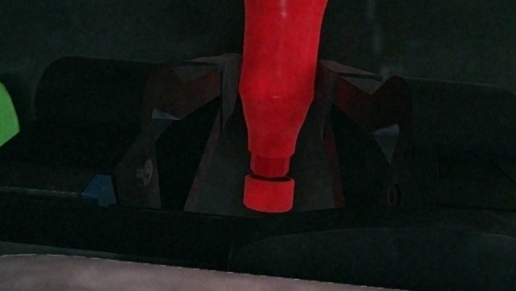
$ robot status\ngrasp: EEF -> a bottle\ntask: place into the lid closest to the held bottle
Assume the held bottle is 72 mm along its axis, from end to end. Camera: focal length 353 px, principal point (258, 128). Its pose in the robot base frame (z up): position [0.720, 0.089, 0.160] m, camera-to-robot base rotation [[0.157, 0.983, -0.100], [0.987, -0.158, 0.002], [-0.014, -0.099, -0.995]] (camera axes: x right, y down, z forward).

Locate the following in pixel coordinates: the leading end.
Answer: (269, 170)

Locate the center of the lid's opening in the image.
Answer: (270, 177)

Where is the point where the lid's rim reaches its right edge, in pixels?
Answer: (291, 179)

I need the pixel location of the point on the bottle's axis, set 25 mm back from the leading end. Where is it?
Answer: (274, 111)

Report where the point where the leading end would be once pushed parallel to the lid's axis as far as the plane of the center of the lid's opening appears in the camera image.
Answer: (268, 177)

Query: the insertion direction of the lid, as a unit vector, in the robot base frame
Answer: [0.96, -0.24, -0.12]

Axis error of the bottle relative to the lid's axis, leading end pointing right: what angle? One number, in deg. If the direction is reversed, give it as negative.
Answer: -1

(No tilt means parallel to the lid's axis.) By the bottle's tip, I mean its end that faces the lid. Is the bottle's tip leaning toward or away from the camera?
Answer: It's leaning away from the camera.

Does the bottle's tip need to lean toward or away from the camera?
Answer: It needs to lean toward the camera.

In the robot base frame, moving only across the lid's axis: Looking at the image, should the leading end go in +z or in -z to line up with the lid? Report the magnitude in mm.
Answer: Can't tell exactly from this view: somewhere between 4 mm -z and 7 mm +z. I'd look again from closer, or from another side.

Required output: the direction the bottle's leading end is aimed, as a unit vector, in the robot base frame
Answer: [0.90, -0.23, -0.38]

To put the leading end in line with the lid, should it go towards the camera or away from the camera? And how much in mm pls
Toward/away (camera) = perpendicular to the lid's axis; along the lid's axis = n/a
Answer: Can't tell exactly from this view: probably between 7 mm towards and 4 mm away. I'd look again from closer, or from another side.
